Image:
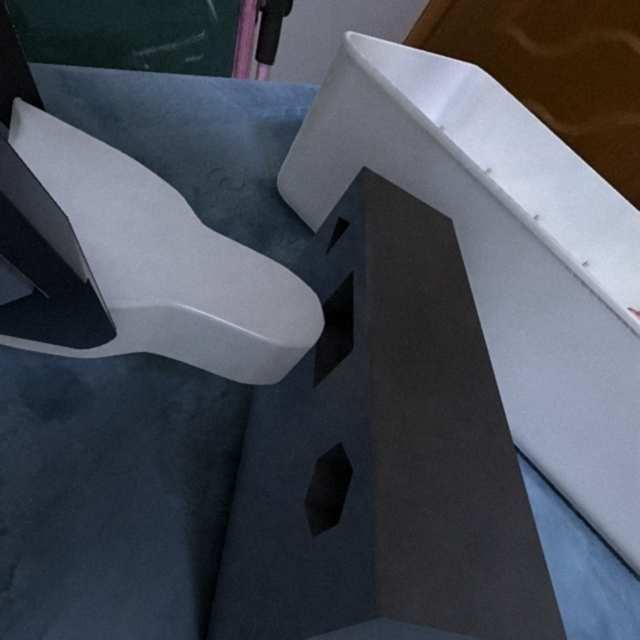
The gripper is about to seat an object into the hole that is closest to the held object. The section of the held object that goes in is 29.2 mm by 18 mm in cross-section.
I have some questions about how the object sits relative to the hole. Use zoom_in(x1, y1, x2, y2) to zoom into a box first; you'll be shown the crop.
zoom_in(40, 140, 410, 510)
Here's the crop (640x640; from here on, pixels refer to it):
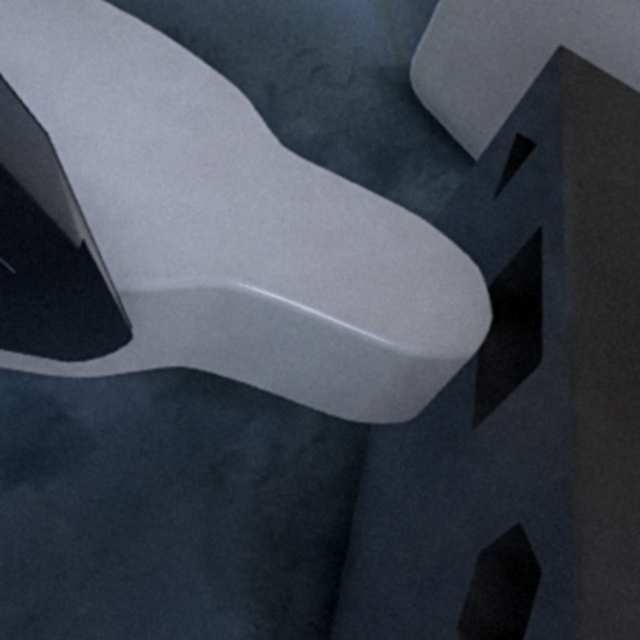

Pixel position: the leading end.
(464, 349)

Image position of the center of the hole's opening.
(508, 323)

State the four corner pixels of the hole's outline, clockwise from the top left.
(542, 223), (542, 363), (471, 431), (482, 293)

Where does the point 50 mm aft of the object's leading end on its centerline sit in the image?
(148, 204)

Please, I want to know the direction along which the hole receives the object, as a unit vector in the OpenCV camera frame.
[0.86, 0.39, 0.33]

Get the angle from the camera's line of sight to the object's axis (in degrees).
70 deg

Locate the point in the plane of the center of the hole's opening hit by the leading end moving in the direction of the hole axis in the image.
(496, 362)

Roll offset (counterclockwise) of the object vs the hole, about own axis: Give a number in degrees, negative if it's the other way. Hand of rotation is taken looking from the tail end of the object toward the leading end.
1

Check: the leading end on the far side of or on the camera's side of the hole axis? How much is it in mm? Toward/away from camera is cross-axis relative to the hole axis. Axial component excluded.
camera's side, 2.1 mm

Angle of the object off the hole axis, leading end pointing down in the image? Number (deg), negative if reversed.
1

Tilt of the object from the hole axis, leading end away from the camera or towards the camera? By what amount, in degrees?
0 deg

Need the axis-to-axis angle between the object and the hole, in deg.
1 deg
